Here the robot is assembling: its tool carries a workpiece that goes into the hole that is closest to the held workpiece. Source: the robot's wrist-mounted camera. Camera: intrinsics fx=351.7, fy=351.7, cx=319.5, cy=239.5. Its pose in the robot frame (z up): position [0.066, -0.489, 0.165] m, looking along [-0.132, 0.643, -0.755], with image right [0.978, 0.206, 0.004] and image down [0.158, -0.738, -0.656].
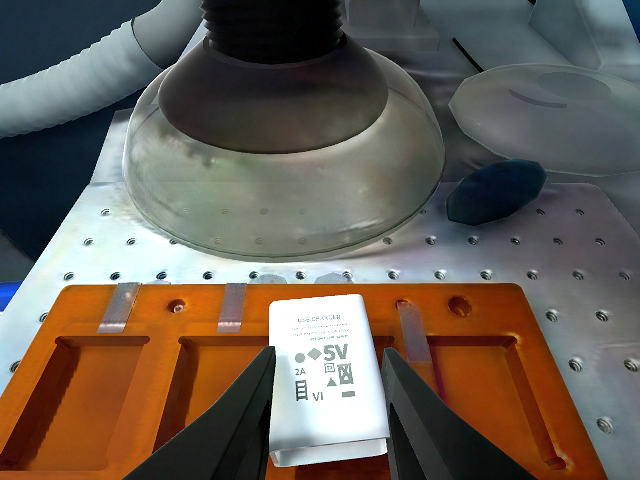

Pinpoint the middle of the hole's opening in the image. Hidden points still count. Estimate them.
(350, 394)

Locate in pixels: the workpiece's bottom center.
(322, 385)

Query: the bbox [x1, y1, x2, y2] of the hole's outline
[295, 335, 414, 470]

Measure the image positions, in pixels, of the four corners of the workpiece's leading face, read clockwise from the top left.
(274, 330), (357, 323), (383, 454), (278, 467)

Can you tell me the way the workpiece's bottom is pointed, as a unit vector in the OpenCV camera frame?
[-0.01, 0.66, 0.75]

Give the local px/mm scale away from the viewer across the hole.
2.8

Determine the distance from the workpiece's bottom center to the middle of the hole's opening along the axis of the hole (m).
0.008 m

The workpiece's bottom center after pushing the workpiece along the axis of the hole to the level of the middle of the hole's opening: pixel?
(322, 393)

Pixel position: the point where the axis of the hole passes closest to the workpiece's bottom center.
(352, 387)

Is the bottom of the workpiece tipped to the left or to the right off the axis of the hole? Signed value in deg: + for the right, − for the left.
0

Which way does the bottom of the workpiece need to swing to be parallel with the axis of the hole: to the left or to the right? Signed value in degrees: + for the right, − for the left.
0

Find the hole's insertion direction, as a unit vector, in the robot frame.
[0.00, 0.00, -1.00]

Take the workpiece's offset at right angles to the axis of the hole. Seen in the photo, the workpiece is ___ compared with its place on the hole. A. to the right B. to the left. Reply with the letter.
B

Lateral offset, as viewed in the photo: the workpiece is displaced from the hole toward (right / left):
Left

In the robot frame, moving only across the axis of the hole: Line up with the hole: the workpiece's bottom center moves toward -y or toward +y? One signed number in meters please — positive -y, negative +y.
-0.002

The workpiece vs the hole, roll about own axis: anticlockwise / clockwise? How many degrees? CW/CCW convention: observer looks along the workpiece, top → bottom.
anticlockwise, 6°

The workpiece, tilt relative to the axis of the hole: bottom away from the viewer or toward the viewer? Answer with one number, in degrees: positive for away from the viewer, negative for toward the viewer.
-1

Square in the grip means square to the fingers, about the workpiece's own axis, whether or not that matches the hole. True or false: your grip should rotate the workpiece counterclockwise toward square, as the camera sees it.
False

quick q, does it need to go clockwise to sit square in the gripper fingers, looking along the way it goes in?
yes

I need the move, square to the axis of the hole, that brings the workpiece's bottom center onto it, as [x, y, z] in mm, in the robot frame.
[10.2, 1.7, 0.0]
